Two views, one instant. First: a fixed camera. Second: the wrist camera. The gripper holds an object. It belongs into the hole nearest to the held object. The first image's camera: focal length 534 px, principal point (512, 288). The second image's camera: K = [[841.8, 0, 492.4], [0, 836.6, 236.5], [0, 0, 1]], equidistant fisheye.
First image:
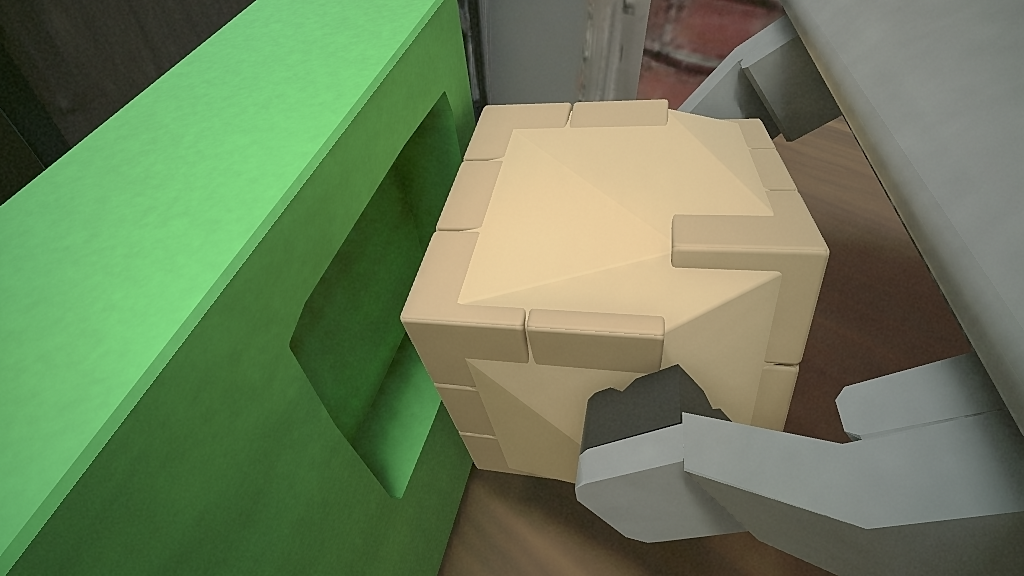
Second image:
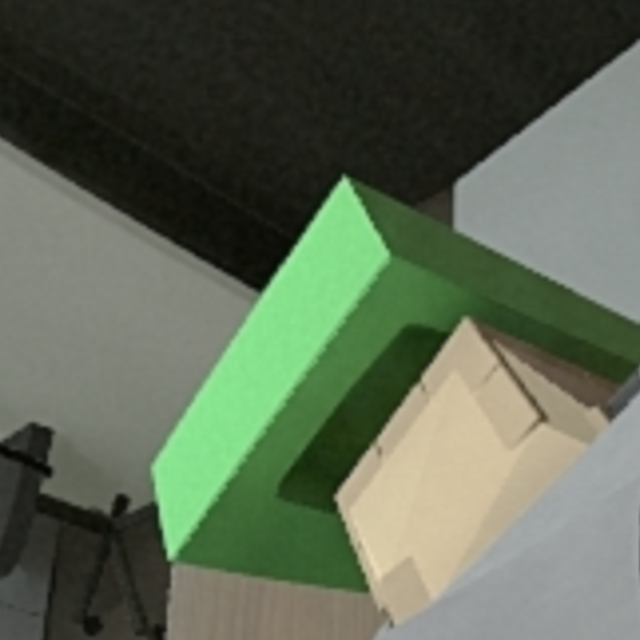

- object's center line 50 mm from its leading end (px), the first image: (733, 306)
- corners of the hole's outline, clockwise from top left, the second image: (404, 316), (583, 386), (448, 536), (265, 500)
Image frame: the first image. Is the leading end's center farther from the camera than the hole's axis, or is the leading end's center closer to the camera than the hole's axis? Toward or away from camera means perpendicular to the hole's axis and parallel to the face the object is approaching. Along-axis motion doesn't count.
farther
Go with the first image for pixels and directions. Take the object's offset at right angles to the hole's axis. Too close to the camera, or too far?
Too far.
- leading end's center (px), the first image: (479, 292)
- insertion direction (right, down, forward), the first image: [-0.96, -0.15, 0.22]
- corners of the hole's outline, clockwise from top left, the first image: (446, 78), (484, 285), (399, 509), (276, 348)
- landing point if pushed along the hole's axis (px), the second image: (474, 421)
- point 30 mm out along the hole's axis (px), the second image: (477, 535)
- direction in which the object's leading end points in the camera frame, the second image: [-0.38, -0.44, 0.81]
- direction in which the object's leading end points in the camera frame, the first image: [-0.97, -0.05, 0.24]
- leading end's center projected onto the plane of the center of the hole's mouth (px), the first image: (445, 287)
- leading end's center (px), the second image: (486, 442)
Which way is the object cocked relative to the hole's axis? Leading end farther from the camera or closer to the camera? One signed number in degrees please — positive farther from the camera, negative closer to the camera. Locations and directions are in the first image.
+1
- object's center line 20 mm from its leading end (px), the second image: (520, 497)
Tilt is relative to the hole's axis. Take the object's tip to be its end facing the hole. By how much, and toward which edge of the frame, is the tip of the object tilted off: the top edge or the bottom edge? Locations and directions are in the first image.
6° toward the bottom edge
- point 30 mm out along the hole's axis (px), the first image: (576, 331)
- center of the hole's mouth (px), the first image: (421, 304)
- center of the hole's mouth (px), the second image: (429, 443)
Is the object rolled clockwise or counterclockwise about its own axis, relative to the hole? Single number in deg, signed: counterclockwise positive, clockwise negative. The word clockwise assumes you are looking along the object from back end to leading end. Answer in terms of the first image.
0
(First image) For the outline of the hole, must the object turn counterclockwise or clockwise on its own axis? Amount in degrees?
0°
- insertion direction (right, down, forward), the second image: [-0.40, -0.52, 0.75]
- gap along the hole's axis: 7.7 mm
